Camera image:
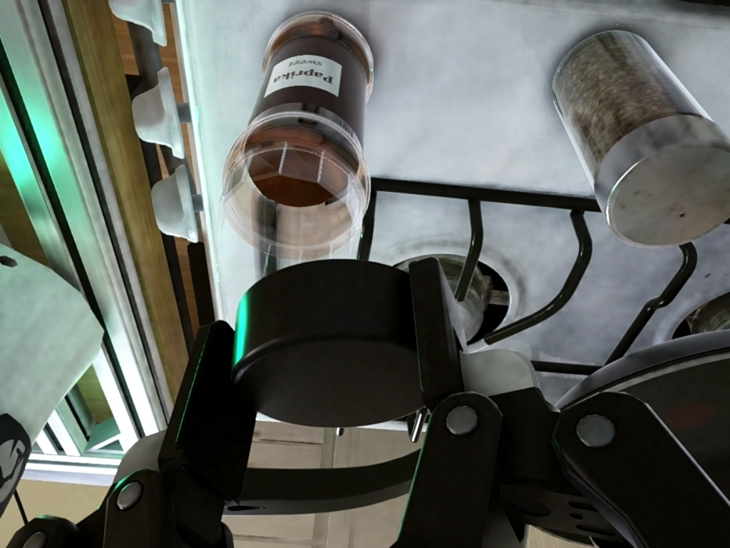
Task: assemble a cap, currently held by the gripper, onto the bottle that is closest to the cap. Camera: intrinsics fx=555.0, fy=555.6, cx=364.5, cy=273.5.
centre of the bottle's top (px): (288, 232)
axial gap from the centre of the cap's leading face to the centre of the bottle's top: 36.9 mm
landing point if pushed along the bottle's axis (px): (345, 225)
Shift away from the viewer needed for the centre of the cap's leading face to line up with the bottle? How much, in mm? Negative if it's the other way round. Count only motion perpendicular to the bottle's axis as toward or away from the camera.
+5.8
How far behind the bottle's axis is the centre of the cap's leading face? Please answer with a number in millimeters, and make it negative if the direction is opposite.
-5.8
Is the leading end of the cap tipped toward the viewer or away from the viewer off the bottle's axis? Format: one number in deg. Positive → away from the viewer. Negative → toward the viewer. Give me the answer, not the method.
-8.3
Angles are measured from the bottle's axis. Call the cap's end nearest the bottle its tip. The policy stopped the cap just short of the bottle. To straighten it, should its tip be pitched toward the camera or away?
Its tip should be pitched away from the camera.
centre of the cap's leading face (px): (338, 319)
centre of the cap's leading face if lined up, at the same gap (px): (270, 326)
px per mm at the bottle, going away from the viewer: 2.5
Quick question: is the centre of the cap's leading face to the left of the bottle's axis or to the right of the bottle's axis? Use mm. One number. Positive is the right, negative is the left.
+16.7
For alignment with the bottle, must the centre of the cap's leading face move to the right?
no
